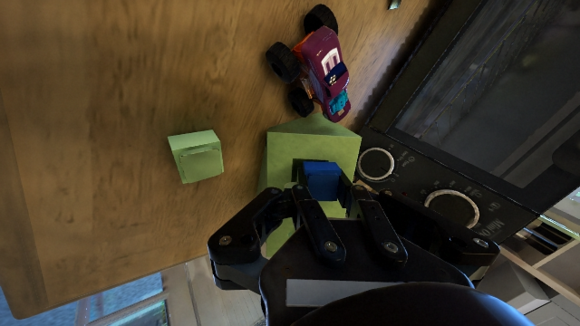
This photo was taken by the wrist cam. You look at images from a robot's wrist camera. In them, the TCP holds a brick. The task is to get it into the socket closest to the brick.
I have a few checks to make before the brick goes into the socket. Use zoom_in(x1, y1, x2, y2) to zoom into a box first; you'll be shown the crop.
zoom_in(270, 120, 370, 220)
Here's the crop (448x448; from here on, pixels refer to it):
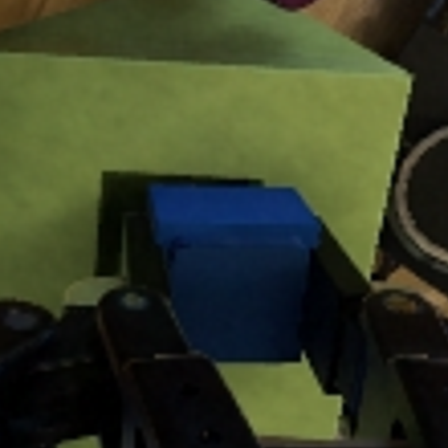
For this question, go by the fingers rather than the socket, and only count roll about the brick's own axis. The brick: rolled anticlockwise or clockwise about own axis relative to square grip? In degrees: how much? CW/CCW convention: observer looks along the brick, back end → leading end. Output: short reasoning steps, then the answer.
Across its leading end, its midline runs from (144, 251) to (286, 253)
Square in the fingers, that would run from (144, 251) to (286, 253)
So it's rolled about 0°
Answer: 0 degrees
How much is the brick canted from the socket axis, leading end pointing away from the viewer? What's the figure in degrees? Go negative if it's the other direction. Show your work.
Leading end at (215, 252)
20 mm back along its center line: (232, 296)
If it were straight, that would be at (231, 296)
The difference has a component of 0.7 px away from the viewer
At about 4.35 px/mm, that's 0.7 / 4.35 = 0.2 mm
Its back end leans asin(0.2 / 20) = 1° that way, so its leading end points toward the viewer
Answer: -1
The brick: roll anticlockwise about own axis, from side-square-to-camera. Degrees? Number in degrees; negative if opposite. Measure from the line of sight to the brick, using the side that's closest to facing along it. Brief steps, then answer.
Across its leading end, its midline runs from (144, 251) to (286, 253)
Square to the camera, that would run from (148, 276) to (284, 228)
So it's rolled about 23° clockwise
Answer: -23
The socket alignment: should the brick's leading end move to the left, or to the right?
Left
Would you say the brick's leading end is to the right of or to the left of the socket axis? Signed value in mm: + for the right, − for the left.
8.6
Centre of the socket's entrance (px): (175, 249)
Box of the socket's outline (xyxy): [92, 170, 264, 321]
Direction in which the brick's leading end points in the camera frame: [-0.01, -0.37, 0.93]
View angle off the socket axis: 26 degrees
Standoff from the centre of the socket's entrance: 1.5 mm
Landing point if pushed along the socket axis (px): (215, 249)
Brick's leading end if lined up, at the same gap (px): (175, 251)
